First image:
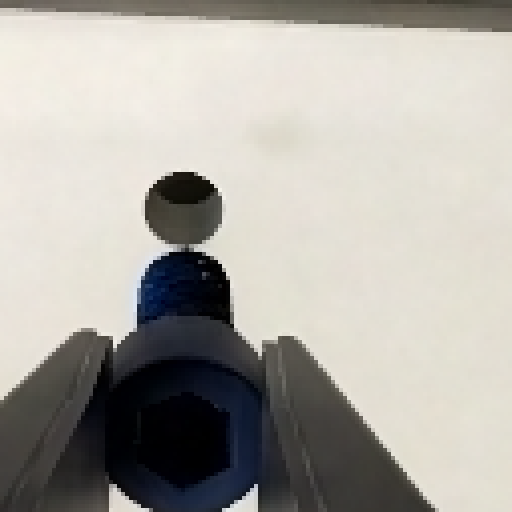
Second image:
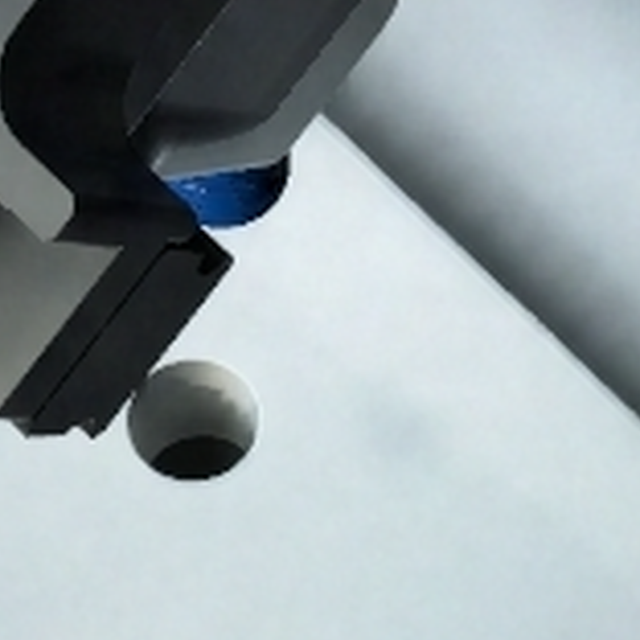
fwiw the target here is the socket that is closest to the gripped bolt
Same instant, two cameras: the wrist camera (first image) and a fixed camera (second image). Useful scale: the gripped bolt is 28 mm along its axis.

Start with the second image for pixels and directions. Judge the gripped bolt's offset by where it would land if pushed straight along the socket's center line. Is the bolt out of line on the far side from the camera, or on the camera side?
On the far side from the camera, 2 mm.
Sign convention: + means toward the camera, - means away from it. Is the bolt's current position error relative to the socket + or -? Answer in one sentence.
The error is -.
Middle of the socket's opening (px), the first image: x=183, y=209
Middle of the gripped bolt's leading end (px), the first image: x=184, y=289
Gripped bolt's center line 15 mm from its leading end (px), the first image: x=184, y=360
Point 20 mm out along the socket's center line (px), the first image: x=181, y=276
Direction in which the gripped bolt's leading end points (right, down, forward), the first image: [0.02, -0.21, 0.98]
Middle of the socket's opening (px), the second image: x=193, y=419
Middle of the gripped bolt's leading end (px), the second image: x=224, y=169
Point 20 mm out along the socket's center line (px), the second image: x=179, y=301
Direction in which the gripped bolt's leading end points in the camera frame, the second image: [0.02, 0.40, 0.92]
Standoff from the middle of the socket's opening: 34 mm
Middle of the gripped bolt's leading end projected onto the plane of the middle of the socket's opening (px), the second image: x=243, y=381
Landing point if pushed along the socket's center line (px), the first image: x=188, y=172
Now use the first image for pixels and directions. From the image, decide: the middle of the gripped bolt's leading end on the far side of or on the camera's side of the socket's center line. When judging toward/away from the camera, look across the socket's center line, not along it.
Camera's side
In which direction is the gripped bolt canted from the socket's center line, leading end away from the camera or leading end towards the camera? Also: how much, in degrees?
0.6 degrees away
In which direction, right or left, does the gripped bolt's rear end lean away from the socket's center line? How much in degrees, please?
0.6 degrees right
